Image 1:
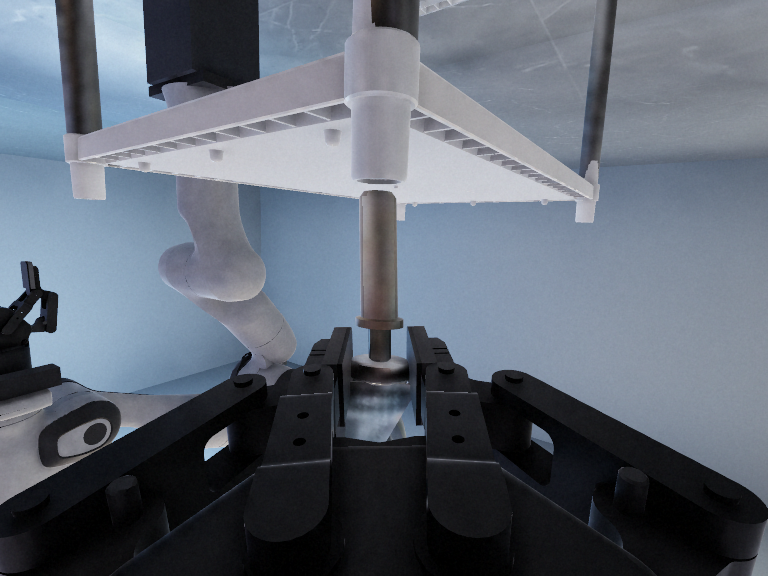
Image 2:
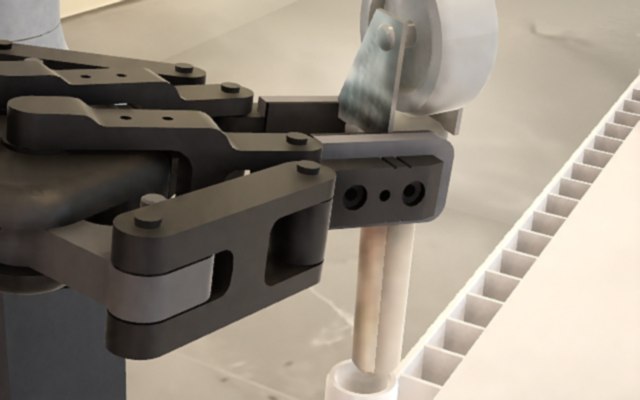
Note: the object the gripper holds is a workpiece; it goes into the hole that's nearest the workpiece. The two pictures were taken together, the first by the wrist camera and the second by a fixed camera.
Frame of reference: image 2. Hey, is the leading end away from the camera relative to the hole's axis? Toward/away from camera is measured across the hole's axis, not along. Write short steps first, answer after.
Image 2: leading end at (374, 366), hole at (362, 377)
Image 1: leading end at (377, 191), hole at (379, 181)
Let g be the gap along the axis, d the offset away from image 2's camera, and s the offset to the right in image 2
s ≈ 2.9 mm
In image 2 it looks 3.3 mm out along the axis: 0.83 g + 0.56 d = 3.3
In image 1 it looks -0.4 mm across the axis (right is positive): 0.86 d - 0.52 s = -0.4
Solving: g = 3.1 mm, d = 1.3 mm
Answer: Yes

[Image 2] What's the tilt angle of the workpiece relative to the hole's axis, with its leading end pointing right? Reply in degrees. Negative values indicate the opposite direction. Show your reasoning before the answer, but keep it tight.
Leading end at (374, 366)
50 mm back along its center line: (389, 205)
If it were straight, that would be at (389, 206)
The difference has a component of 0.4 px right
At about 3.84 px/mm, that's 0.4 / 3.84 = 0.1 mm
Its tail end leans asin(0.1 / 50) = 0° that way
Answer: 0
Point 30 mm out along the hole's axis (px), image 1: (376, 265)
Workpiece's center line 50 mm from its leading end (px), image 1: (375, 323)
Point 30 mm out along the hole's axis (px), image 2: (370, 284)
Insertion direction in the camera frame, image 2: [-0.06, 0.90, 0.43]
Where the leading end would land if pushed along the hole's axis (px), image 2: (373, 375)
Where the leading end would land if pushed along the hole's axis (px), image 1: (377, 182)

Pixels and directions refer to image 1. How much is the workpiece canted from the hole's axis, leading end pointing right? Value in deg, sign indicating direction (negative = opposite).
0
